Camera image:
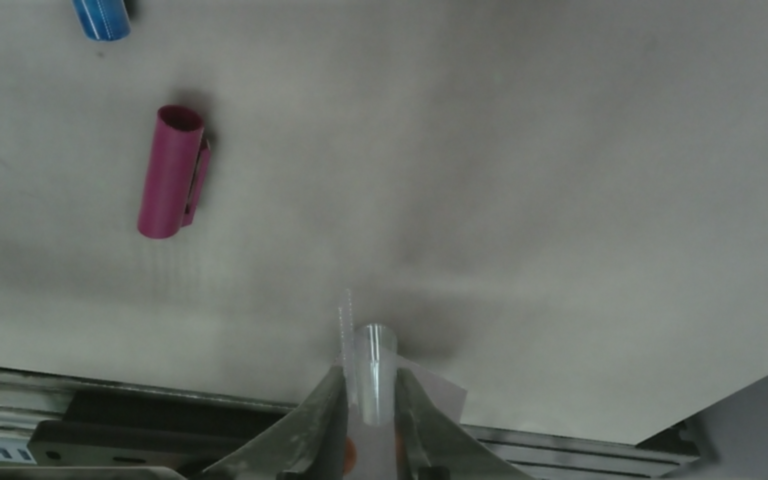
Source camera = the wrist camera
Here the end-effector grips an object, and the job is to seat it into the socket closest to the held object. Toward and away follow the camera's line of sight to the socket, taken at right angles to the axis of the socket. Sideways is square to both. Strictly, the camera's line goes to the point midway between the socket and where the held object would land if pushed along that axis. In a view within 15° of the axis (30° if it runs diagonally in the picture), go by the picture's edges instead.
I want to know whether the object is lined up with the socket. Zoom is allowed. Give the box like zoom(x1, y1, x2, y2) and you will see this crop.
zoom(250, 230, 500, 480)
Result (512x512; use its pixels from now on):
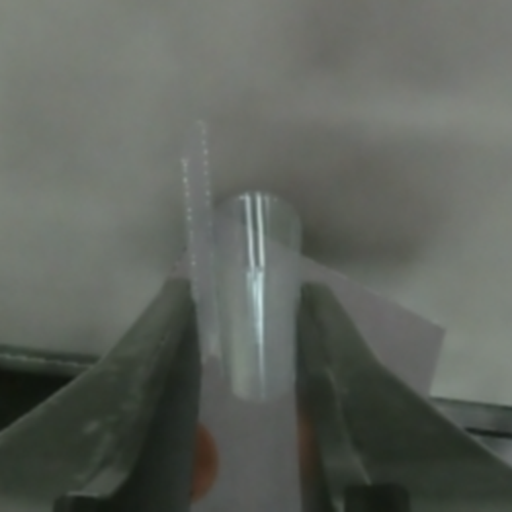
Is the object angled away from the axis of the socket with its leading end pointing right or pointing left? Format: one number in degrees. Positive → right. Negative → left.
15
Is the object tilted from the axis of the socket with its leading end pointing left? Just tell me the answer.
no
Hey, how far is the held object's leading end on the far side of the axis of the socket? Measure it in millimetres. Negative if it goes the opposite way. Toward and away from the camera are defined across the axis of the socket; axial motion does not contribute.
7.4
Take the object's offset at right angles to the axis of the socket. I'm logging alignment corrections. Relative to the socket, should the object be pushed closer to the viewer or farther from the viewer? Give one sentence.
It should be pushed closer to the viewer.
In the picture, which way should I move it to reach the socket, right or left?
left
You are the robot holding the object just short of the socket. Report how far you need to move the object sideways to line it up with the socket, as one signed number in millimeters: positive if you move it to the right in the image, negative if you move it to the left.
-4.8 mm
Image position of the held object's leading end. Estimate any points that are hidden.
[249, 361]
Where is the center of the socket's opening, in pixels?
[166, 454]
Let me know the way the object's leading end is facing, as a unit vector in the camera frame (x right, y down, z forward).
[0.00, 0.74, 0.68]
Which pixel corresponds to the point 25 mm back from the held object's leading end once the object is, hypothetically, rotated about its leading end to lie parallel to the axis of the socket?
[293, 283]
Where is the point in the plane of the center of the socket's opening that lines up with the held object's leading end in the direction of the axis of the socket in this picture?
[210, 430]
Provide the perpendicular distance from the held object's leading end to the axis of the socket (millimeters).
8.8 mm
